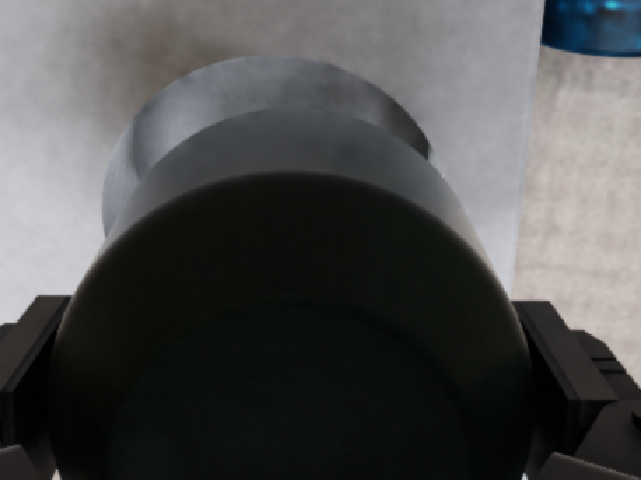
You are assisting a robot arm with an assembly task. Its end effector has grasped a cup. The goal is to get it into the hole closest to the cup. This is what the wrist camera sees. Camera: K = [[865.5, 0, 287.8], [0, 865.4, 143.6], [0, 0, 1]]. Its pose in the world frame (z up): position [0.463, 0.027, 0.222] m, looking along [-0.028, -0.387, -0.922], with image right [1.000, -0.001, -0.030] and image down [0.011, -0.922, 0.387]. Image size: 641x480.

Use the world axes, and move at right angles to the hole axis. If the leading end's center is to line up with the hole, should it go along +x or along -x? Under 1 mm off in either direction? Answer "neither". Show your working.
Move right ≈ -5.2 mm, along [1.00, -0.06, 0.00]
Move to the far side ≈ -3.9 mm, along [-0.06, -1.00, 0.00]
x: -5.2 × 1.0 + -3.9 × -0.06 = -5.0 mm
Answer: -x

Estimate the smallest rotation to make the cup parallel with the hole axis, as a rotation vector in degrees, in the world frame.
[13, -1, 0]

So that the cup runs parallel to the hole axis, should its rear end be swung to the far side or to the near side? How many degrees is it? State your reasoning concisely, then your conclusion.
If it were straight, the cup would be seen about 33° from end-on
It's seen about 20° from end-on
Its rear end leans 33 - 20 = 13° to the near side, so its leading end points to the far side
Answer: 13 degrees to the far side

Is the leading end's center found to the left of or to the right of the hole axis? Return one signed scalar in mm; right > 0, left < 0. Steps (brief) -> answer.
Leading end at (293, 295), hole at (273, 221)
Gap along the axis ≈ 23.7 mm
Pushed straight in, it lands at (295, 238)
Its miss has a component of 23.1 px right
Scale that way ≈ 4.45 px/mm
Offset = 23.1 / 4.45 = 5.2 mm
Answer: 5.2

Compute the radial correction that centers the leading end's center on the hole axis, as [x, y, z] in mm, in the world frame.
[-4.9, 4.2, 0.0]

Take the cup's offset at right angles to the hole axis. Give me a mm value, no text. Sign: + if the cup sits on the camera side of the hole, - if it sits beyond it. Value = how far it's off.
-3.9

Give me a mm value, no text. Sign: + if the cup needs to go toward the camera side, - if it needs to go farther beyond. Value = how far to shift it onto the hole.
3.9
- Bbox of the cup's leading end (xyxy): [104, 108, 482, 469]
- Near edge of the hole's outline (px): (284, 55)
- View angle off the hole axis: 28 degrees
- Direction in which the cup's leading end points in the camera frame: [0.01, -0.17, 0.99]
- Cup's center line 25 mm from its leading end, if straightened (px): (289, 374)
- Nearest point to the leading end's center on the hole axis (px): (268, 277)
